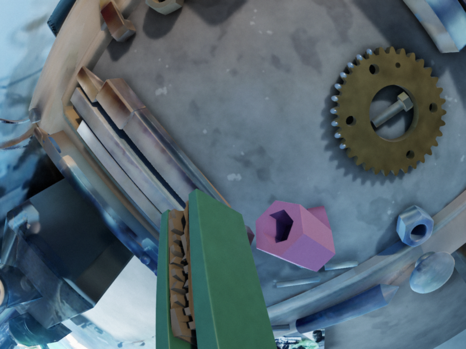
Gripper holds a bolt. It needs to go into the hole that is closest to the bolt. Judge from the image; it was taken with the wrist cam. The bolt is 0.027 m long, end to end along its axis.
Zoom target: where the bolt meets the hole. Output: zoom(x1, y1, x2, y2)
zoom(220, 160, 330, 270)
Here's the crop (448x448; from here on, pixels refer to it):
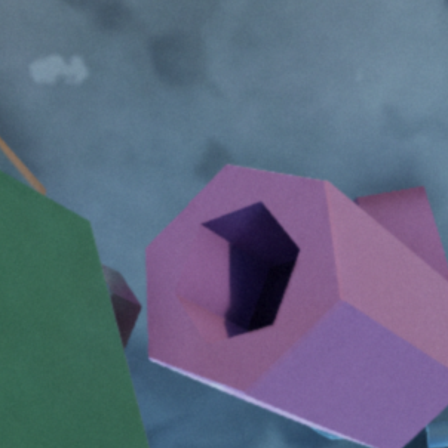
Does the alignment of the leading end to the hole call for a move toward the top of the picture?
yes
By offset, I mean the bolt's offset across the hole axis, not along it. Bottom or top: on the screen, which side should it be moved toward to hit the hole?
top
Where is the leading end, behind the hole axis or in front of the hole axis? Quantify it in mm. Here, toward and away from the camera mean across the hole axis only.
6.2 mm behind
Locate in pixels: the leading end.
[100, 319]
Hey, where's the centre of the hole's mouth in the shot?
[235, 272]
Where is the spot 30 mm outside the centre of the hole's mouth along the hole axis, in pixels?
[57, 164]
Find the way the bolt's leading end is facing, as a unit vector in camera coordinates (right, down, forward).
[0.65, 0.46, 0.60]
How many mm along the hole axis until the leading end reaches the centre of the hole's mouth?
9.1 mm
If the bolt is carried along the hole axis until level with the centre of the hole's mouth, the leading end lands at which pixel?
[150, 342]
